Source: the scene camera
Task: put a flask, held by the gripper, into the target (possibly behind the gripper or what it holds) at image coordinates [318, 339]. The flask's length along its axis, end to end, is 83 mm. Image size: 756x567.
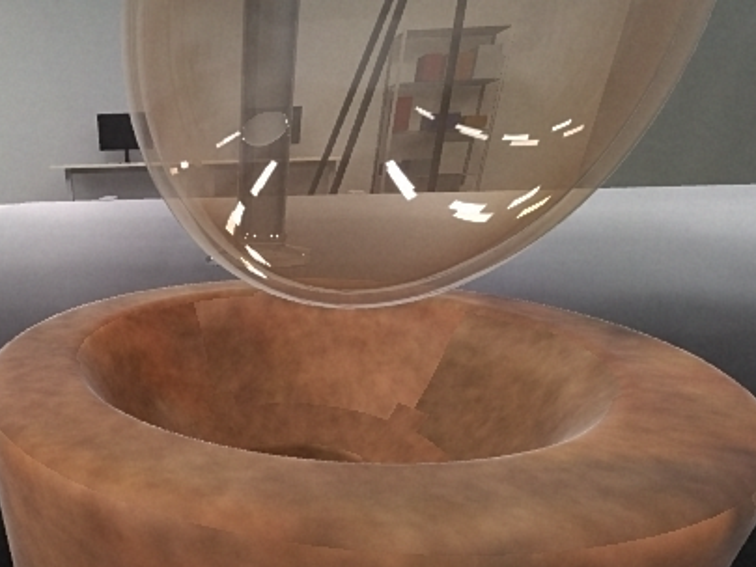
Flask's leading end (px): (338, 303)
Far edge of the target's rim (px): (326, 288)
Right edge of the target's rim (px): (600, 354)
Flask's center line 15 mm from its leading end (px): (358, 157)
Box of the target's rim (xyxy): [76, 288, 619, 456]
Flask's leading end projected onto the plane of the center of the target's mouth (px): (334, 335)

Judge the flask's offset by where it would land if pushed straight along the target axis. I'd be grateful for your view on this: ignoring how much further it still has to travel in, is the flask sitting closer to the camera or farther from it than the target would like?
farther

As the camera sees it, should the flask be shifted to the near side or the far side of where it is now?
the near side

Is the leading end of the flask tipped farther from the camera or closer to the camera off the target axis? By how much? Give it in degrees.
1° closer

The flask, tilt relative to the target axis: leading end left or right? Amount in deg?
1° left
